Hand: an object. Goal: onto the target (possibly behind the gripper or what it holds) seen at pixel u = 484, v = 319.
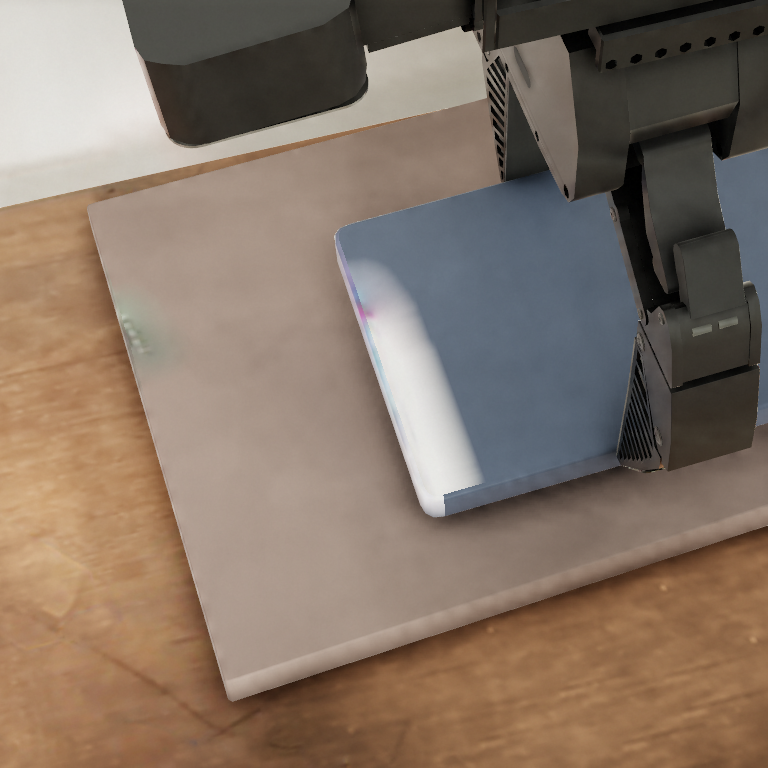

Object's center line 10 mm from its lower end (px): [604, 300]
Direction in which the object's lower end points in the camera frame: [0.05, 0.50, 0.87]
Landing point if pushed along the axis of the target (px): [599, 348]
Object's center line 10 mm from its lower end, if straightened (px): [604, 296]
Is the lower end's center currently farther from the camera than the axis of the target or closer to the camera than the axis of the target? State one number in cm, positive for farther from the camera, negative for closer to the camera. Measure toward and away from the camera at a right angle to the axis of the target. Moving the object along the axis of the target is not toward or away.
-1.0
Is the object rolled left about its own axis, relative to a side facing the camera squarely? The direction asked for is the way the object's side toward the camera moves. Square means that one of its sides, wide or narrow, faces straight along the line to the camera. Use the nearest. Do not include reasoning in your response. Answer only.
No
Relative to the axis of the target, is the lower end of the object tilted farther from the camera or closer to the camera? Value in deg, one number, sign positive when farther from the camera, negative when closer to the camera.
+9.3
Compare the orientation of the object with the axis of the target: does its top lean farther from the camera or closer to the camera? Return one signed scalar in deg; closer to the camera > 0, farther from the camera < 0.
+9.3
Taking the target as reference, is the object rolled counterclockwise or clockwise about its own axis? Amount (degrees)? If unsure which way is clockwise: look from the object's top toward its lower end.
Clockwise, 3.5 deg
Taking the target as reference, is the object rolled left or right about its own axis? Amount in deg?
Left, 3.5 deg
